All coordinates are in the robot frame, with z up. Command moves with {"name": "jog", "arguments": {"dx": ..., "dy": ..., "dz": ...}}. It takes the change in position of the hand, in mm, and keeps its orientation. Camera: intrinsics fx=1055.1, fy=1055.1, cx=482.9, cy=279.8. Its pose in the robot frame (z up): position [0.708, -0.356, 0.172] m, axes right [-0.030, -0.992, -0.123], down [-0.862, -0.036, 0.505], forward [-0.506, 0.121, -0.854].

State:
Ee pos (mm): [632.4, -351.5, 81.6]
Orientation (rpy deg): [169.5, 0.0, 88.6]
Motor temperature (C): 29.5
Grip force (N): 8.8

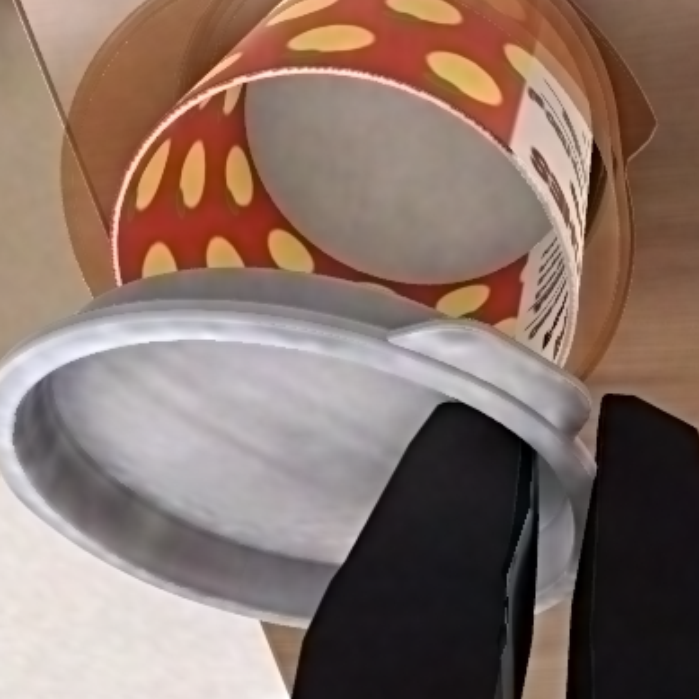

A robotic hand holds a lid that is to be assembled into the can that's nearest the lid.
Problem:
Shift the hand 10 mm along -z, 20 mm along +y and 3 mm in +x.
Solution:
{"name": "jog", "arguments": {"dx": 3.0, "dy": 20.0, "dz": -10.0}}
